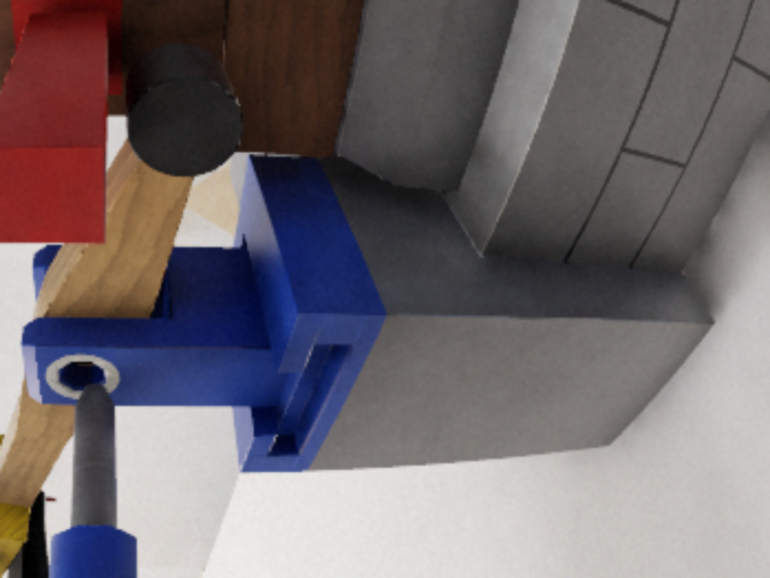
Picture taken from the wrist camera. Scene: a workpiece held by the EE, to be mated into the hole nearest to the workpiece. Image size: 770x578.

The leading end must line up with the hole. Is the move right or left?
Left

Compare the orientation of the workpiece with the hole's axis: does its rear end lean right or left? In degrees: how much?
1 degree right

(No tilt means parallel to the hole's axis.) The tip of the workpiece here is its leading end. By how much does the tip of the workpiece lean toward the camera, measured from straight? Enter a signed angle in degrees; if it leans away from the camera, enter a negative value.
-4°

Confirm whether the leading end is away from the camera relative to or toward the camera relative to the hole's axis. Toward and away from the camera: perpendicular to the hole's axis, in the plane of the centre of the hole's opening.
Away
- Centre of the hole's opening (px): x=82, y=377
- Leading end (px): x=95, y=389
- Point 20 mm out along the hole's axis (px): x=78, y=464
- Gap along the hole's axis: 1.8 mm
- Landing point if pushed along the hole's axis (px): x=95, y=382
